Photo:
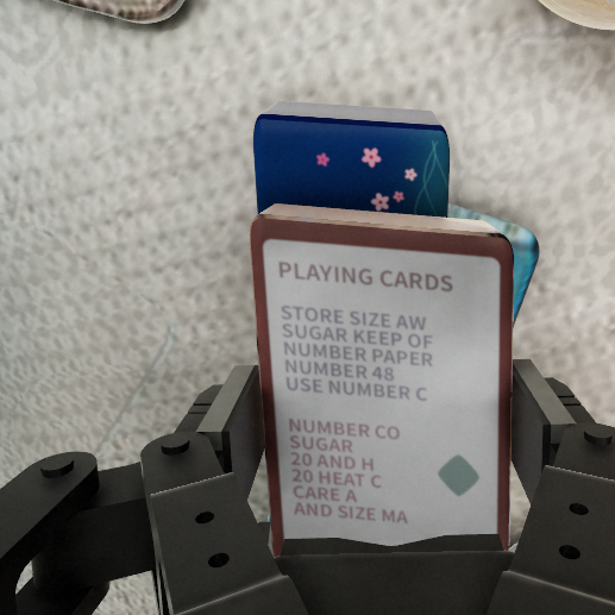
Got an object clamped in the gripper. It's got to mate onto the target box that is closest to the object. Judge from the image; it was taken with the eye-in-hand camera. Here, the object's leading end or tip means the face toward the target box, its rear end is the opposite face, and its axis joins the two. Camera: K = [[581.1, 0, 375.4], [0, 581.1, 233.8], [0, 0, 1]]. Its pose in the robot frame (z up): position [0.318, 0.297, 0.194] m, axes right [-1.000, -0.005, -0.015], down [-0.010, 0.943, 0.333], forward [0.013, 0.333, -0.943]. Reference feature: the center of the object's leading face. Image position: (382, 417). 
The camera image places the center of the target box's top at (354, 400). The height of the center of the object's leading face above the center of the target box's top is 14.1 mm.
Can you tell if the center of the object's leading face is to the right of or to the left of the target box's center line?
Right

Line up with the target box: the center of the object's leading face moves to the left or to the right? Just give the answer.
Left

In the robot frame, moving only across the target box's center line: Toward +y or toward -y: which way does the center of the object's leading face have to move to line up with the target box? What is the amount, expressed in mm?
+y, 4.6 mm

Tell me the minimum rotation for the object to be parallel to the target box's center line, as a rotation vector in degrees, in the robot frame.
[-10, 1, 0]

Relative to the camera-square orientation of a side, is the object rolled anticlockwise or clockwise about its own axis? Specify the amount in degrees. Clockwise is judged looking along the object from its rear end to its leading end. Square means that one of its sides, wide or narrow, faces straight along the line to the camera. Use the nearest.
Clockwise, 1°

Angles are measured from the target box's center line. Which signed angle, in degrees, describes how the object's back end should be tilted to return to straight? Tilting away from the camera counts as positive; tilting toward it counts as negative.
+10°

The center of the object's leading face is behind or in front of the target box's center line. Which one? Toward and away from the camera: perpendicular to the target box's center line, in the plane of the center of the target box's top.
In front

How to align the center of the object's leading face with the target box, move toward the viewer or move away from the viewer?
Away

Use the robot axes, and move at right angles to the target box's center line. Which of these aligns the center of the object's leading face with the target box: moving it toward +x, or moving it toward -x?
+x

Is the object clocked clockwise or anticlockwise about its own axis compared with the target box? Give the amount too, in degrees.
Anticlockwise, 1°

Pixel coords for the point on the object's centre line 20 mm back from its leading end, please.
(384, 455)

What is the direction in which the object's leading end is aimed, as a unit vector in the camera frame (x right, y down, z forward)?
[0.00, -0.16, 0.99]

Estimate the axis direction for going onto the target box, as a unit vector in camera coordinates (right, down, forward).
[0.02, -0.33, 0.94]

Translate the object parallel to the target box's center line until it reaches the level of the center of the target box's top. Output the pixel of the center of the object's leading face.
(383, 388)
